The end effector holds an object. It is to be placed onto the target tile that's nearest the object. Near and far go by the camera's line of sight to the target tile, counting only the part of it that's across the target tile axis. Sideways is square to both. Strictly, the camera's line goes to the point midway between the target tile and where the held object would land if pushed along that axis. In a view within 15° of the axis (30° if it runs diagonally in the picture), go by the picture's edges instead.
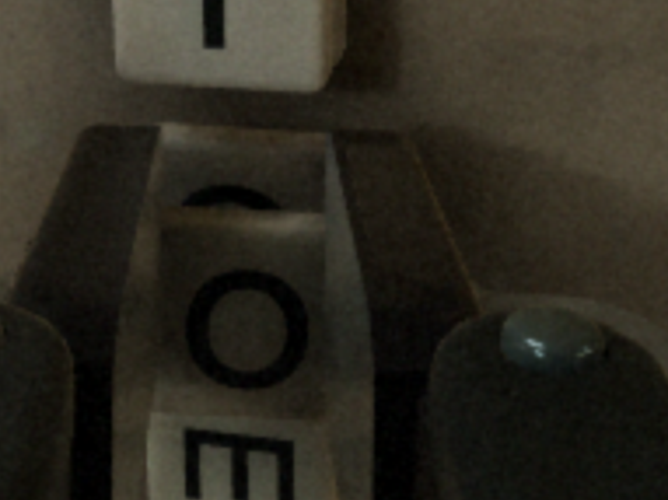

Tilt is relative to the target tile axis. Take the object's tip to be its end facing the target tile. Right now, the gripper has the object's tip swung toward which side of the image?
Left
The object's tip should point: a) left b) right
b
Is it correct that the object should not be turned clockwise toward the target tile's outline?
Yes
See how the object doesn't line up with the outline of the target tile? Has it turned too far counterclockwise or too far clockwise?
clockwise
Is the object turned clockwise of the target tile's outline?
Yes.
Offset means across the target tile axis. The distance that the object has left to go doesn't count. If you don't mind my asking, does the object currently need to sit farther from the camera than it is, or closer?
closer
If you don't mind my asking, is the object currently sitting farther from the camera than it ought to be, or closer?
farther
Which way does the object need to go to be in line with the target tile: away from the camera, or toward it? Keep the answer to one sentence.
It needs to go toward the camera.
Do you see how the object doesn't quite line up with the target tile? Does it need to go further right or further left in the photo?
It needs to go further left.
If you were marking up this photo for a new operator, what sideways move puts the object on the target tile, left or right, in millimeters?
Left, 3.6 mm
